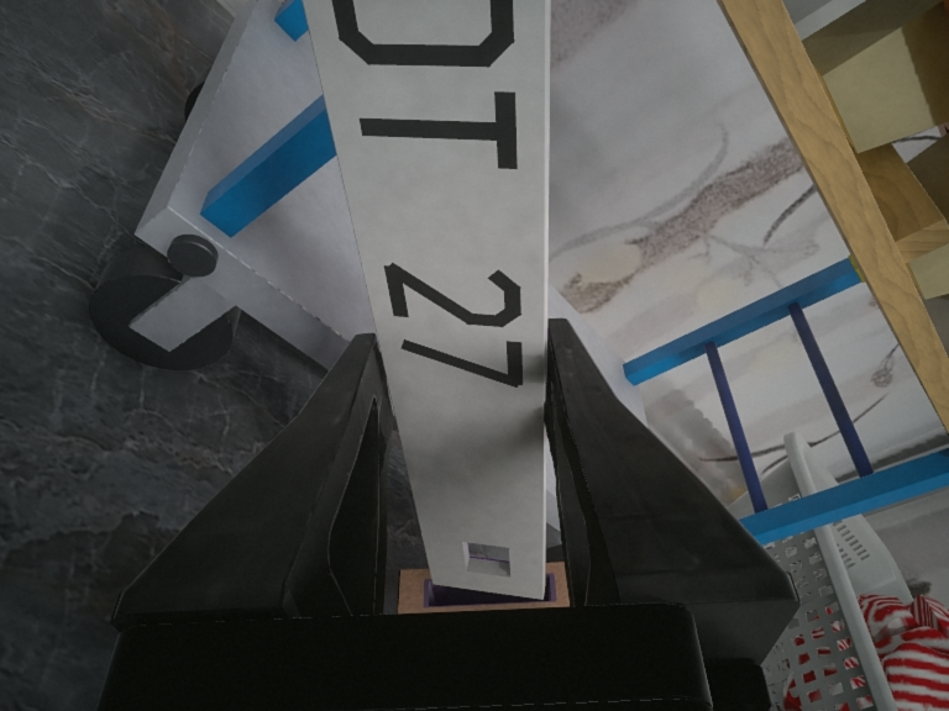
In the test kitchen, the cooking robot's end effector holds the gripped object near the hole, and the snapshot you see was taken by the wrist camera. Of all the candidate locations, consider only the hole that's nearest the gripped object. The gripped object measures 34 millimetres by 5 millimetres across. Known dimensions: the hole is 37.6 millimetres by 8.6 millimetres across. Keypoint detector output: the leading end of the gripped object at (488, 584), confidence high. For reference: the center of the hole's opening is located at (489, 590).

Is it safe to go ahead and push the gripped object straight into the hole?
No. Roll the gripped object 11° anticlockwise, as seen from its back end. Then slide it straight in.
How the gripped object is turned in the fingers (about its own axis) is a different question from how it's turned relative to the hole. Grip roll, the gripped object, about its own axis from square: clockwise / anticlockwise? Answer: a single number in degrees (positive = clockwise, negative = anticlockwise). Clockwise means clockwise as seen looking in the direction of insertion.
11
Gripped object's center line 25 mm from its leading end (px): (484, 542)
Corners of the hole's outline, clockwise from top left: (429, 580), (549, 574), (551, 600), (428, 606)
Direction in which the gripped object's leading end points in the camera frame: [0.06, 0.69, 0.72]
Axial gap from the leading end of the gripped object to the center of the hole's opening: 4.4 mm
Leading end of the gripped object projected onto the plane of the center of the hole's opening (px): (489, 590)
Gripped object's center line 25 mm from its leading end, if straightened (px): (482, 544)
